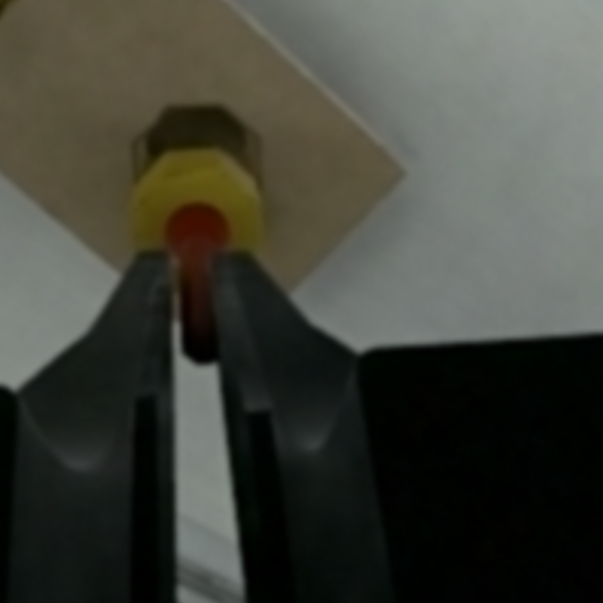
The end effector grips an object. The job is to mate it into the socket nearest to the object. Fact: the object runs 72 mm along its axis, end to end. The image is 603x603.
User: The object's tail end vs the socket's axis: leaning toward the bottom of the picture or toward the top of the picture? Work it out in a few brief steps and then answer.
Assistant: Leading end at [194, 177]
50 mm back along its center line: [199, 282]
If it were straight, that would be at [198, 260]
The difference has a component of 21.8 px toward the bottom of the picture
At about 6.51 px/mm, that's 21.8 / 6.51 = 3.3 mm
Its tail end leans asin(3.3 / 50) = 4° that way, so its leading end points toward the top of the picture
=> down
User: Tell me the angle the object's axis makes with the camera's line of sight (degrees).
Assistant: 18°
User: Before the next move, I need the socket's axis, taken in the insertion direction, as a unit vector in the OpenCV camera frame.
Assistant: [-0.07, -0.27, 0.96]
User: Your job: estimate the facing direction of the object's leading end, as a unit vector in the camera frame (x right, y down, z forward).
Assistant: [-0.07, -0.33, 0.94]
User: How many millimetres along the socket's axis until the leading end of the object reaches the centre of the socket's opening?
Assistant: Hard to tell from nearly end-on: roughly 0 to 18 mm. A side view would help.
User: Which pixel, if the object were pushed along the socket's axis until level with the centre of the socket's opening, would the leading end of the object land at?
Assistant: [193, 162]
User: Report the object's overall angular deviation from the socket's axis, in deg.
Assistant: 4°
